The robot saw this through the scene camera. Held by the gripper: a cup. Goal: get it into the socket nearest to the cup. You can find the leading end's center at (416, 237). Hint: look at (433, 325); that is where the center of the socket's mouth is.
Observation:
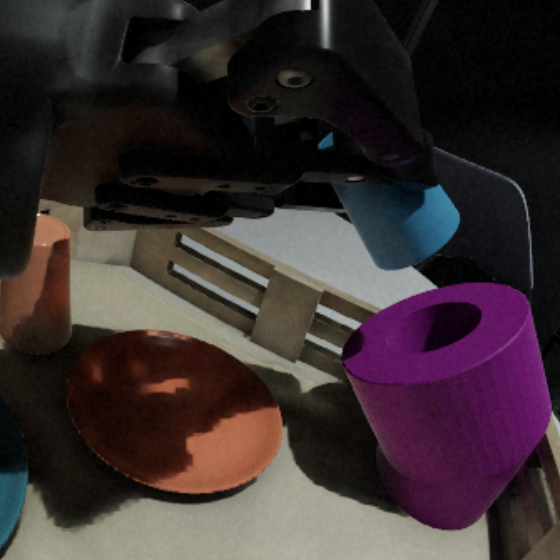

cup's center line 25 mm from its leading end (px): (386, 189)
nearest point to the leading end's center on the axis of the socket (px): (406, 242)
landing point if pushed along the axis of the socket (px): (441, 318)
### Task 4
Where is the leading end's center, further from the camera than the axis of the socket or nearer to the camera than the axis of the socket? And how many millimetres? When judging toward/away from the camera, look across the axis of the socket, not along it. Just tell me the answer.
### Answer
further, 4.0 mm
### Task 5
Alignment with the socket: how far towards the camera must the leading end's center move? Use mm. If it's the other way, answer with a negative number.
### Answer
4.0
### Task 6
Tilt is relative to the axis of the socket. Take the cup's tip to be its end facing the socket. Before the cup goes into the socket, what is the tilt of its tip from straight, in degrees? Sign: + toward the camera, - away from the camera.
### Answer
-13°
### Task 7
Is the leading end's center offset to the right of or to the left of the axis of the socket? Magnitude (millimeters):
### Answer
right, 4.6 mm
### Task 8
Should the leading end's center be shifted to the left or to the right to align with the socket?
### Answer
left
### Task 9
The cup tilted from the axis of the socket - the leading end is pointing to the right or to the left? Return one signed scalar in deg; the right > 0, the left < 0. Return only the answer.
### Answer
14
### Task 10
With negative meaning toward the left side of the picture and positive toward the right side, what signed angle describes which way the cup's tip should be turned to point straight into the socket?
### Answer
-14°
